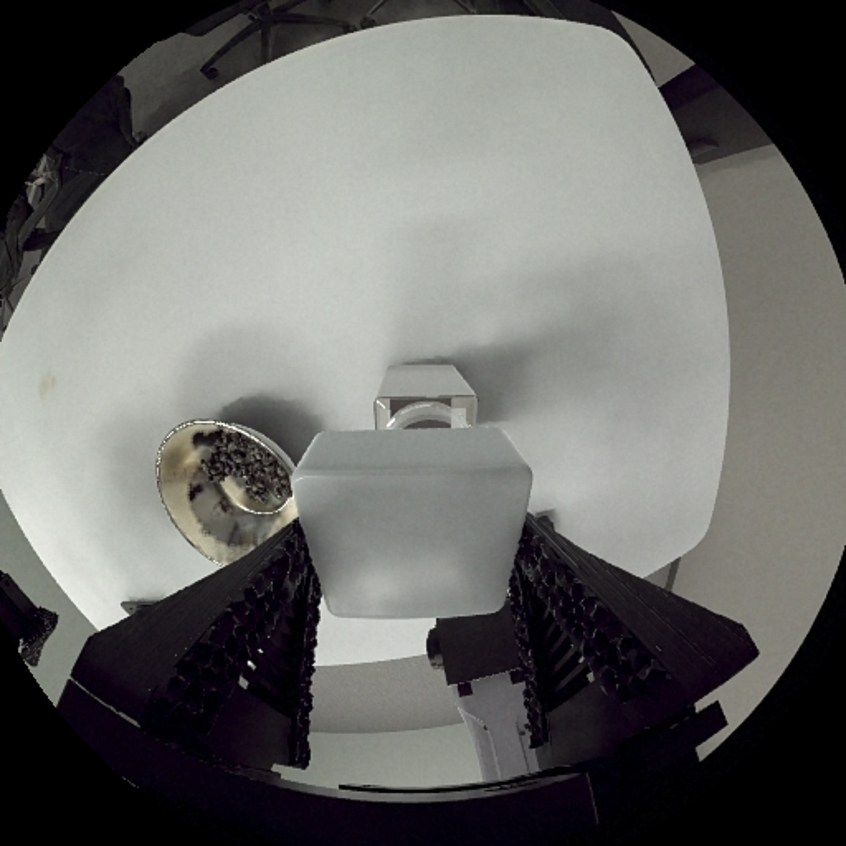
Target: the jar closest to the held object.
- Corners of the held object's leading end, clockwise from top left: (311, 430), (509, 426), (489, 564), (339, 569)
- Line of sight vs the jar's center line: 27.3°
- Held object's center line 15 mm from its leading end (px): (413, 540)
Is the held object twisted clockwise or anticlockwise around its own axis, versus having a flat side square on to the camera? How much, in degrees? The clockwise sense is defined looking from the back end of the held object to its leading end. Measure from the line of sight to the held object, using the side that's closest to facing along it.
Clockwise, 0.2°
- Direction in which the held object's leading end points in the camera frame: [-0.05, -0.37, 0.93]
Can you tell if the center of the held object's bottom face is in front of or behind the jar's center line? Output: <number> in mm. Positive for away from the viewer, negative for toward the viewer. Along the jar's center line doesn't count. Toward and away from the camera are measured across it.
-12.6
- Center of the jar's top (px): (429, 461)
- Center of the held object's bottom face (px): (412, 510)
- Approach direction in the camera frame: [-0.04, -0.34, 0.94]
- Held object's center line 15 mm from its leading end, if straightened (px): (413, 539)
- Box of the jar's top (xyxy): [379, 414, 478, 503]
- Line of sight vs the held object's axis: 37.5°
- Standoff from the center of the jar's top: 59.0 mm
